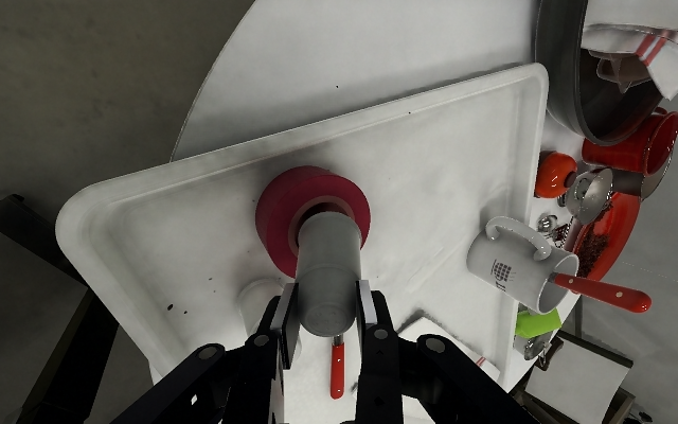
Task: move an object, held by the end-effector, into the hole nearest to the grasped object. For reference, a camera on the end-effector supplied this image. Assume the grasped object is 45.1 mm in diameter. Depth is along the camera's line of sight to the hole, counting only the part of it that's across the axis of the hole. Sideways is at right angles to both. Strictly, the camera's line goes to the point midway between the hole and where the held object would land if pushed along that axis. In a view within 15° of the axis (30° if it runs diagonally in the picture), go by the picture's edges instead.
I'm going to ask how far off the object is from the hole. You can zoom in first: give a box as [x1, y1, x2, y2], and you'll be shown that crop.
[250, 140, 470, 360]
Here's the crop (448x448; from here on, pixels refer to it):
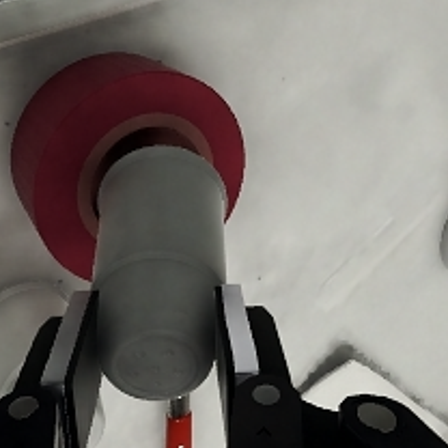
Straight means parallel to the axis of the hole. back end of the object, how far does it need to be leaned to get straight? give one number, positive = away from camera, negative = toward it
+14°
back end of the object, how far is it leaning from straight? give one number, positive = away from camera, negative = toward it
-14°
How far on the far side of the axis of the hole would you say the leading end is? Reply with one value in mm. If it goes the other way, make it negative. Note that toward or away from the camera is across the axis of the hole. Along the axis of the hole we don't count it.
-1.7
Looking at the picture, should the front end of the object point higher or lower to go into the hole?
lower
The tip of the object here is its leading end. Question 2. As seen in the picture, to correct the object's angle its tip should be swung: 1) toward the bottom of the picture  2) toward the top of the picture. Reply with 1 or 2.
1
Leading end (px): (162, 201)
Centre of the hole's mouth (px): (149, 185)
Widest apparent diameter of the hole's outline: 123 px
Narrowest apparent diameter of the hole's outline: 101 px
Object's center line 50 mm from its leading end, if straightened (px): (241, 273)
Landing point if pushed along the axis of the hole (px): (144, 184)
